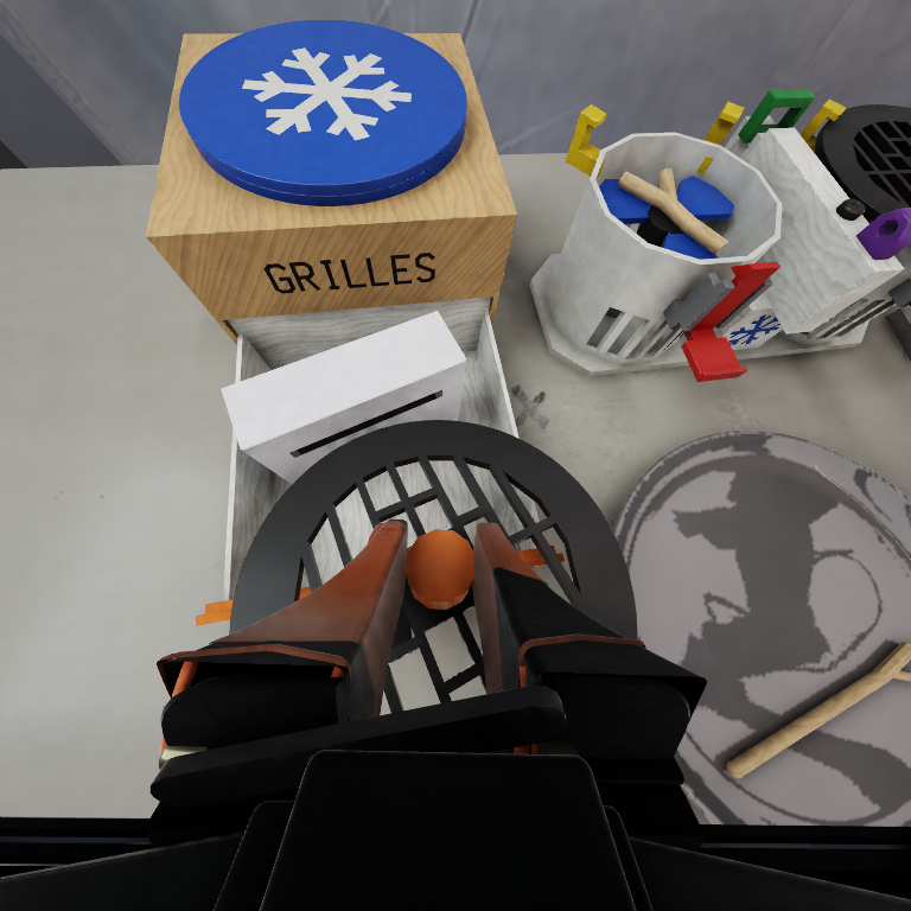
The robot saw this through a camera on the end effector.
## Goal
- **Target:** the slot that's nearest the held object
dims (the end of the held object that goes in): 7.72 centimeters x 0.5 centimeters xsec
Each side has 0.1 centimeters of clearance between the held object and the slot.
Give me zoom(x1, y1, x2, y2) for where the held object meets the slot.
zoom(140, 280, 620, 760)
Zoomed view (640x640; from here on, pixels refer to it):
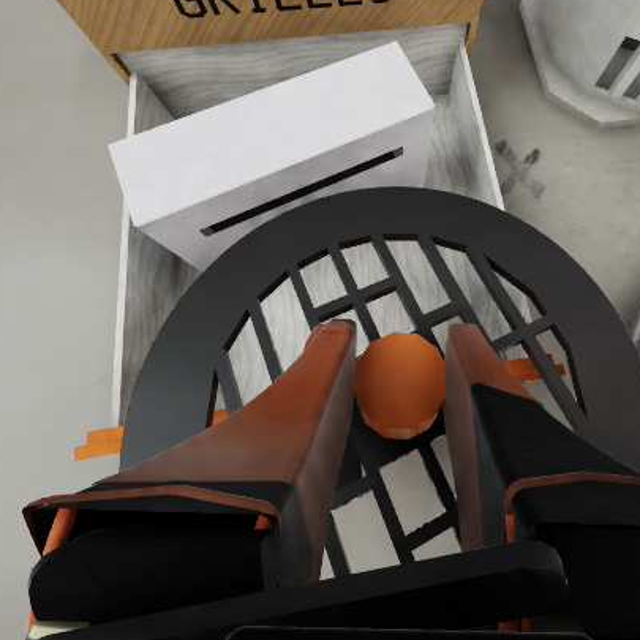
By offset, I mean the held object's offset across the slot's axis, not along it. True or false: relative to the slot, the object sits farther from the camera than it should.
False
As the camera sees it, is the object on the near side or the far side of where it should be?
the near side
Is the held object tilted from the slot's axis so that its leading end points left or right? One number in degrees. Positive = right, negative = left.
1
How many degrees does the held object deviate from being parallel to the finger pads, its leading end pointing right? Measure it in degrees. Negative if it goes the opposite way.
-28
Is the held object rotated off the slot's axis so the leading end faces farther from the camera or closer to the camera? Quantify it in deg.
10° farther
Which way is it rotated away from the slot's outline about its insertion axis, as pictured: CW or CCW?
CW
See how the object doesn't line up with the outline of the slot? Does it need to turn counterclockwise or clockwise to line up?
counterclockwise
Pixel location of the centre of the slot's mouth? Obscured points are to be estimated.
(307, 190)
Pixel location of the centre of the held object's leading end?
(313, 204)
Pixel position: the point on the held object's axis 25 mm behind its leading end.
(338, 259)
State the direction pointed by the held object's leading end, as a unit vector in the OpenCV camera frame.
[-0.44, -0.78, 0.45]
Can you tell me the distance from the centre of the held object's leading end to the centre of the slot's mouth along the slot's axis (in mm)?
14.5
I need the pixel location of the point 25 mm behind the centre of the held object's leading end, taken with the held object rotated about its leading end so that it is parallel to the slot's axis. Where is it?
(341, 263)
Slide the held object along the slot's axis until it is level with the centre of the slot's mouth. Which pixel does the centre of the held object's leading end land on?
(298, 172)
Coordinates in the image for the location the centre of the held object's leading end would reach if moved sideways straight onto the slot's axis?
(321, 220)
